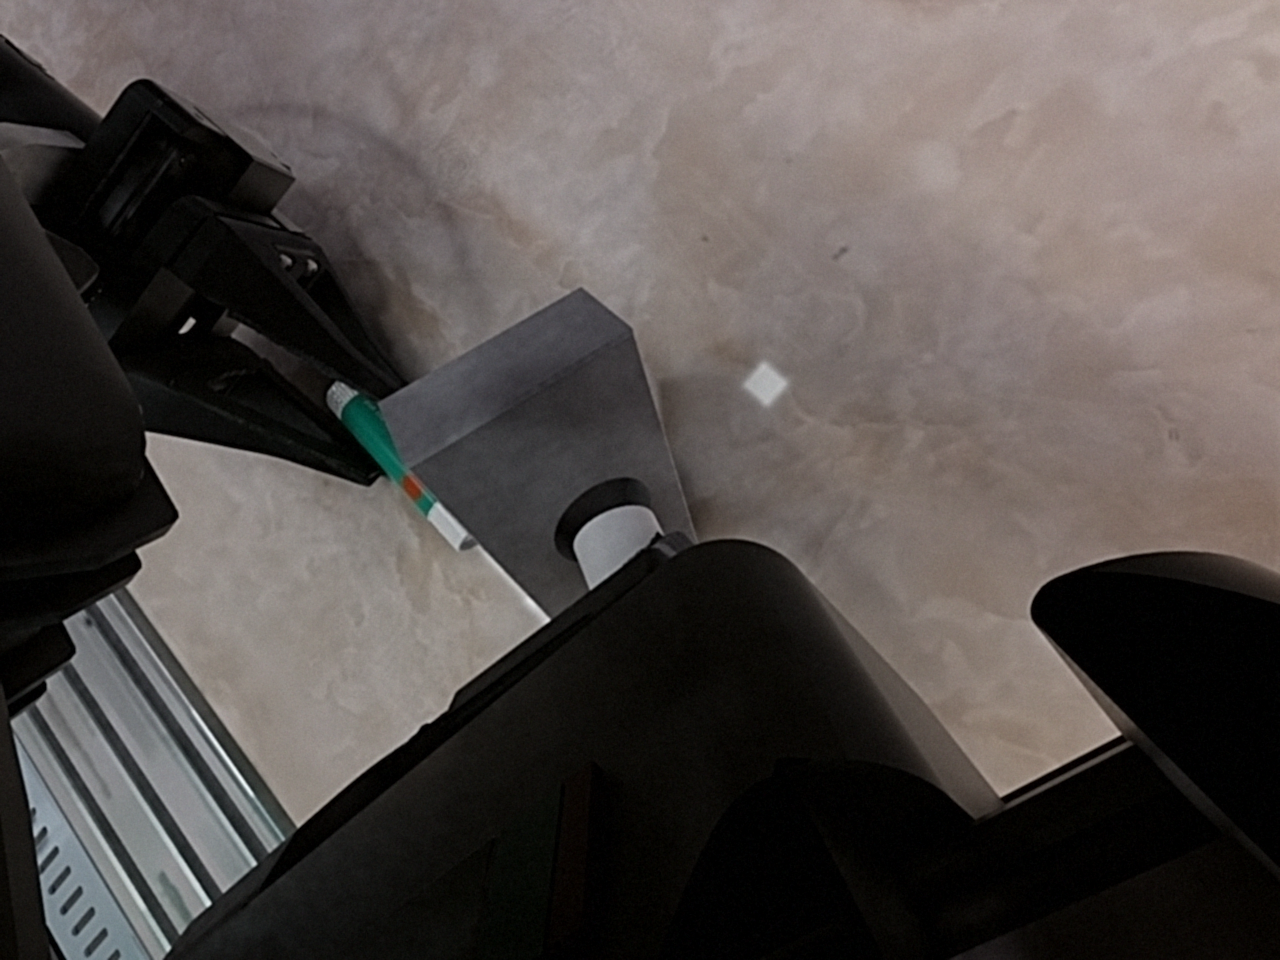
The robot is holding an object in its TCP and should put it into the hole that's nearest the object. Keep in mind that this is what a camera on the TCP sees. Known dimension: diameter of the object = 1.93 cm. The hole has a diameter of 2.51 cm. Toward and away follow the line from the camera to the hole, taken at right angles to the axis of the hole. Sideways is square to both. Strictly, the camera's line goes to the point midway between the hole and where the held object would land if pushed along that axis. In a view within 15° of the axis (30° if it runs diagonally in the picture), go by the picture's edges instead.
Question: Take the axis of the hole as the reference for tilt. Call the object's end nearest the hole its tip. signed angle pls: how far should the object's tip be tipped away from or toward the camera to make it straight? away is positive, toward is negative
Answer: +4°
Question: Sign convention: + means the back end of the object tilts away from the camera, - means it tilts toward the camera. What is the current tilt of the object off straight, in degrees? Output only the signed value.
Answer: +4
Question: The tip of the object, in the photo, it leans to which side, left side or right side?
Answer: right
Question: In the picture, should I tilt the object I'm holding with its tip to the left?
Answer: Yes
